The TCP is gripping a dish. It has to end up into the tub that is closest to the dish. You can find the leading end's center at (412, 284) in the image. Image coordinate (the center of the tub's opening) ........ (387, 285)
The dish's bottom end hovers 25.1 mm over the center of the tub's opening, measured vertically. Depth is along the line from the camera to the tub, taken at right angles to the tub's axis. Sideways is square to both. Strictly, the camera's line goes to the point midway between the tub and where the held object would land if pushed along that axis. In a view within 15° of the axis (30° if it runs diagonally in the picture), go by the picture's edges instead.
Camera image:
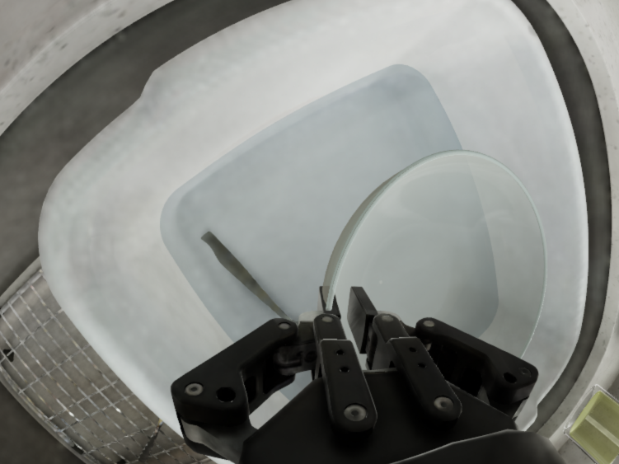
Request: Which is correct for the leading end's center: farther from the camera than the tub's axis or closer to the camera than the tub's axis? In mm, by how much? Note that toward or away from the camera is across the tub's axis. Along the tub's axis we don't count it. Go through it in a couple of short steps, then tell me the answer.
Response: Leading end at (412, 284), tub at (387, 285)
Gap along the axis ≈ 25.1 mm
Pushed straight in, it lands at (396, 273)
Its miss has a component of 0.4 px farther from the camera
Scale that way ≈ 0.93 px/mm
Offset = 0.4 / 0.93 = 0.4 mm
Final answer: farther, 0.4 mm
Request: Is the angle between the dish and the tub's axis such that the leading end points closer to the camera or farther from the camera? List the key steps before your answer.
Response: Leading end at (412, 284)
50 mm back along its center line: (452, 302)
If it were straight, that would be at (451, 311)
The difference has a component of 3.8 px closer to the camera
At about 0.97 px/mm, that's 3.8 / 0.97 = 3.9 mm
Its back end leans asin(3.9 / 50) = 4° that way, so its leading end points farther from the camera
Final answer: farther
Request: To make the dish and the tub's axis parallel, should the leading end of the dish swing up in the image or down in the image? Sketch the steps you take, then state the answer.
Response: Leading end at (412, 284)
50 mm back along its center line: (452, 302)
If it were straight, that would be at (451, 311)
The difference has a component of 7.4 px up in the image
At about 1.55 px/mm, that's 7.4 / 1.55 = 4.8 mm
Its back end leans asin(4.8 / 50) = 6° that way, so its leading end points down in the image
Final answer: up
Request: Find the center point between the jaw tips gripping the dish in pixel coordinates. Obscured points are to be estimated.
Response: (338, 303)
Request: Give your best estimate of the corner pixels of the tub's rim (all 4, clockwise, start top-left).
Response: (129, 221), (422, 47), (511, 316), (334, 449)
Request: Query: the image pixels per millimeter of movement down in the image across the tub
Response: 1.2
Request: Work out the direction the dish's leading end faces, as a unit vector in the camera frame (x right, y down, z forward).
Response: [-0.15, -0.17, 0.97]
